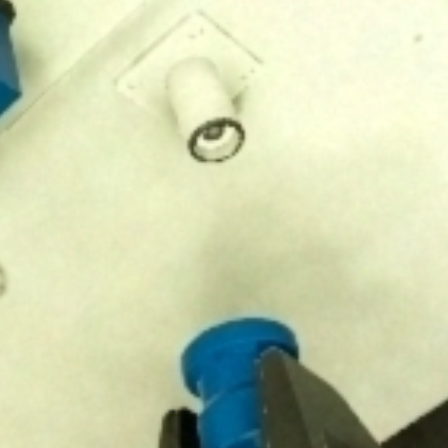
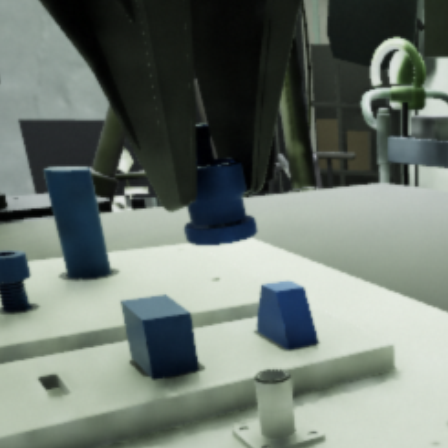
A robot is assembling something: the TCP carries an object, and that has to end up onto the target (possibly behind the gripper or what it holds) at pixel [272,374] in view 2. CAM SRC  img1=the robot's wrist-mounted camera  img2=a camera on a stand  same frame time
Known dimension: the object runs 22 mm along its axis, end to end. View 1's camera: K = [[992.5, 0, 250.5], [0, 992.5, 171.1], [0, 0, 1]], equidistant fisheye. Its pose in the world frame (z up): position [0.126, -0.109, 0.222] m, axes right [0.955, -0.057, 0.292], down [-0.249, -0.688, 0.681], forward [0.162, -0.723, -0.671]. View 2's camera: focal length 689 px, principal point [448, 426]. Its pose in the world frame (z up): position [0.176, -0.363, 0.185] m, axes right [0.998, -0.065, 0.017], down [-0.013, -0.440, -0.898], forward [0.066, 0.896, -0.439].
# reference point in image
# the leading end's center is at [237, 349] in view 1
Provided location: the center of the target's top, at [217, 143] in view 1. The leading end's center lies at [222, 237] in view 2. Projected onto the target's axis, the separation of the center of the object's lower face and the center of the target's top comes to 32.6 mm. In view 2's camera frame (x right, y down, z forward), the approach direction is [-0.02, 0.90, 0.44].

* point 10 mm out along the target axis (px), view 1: [237, 191]
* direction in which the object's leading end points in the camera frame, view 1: [-0.21, -0.73, 0.65]
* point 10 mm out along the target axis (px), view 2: [268, 334]
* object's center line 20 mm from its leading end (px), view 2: [200, 136]
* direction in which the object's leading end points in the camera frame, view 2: [0.06, 0.88, 0.48]
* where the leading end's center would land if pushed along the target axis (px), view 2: [240, 379]
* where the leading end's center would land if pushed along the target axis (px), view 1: [172, 168]
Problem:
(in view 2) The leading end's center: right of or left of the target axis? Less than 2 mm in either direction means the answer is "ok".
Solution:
left
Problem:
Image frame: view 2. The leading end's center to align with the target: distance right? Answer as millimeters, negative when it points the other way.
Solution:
7
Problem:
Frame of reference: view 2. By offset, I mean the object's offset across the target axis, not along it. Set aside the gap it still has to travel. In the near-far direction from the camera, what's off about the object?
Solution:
It's too near the camera.
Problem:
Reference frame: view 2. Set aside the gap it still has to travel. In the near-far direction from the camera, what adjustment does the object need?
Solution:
Move it farther from the camera.
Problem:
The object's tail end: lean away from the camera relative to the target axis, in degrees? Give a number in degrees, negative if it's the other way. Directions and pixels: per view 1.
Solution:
1
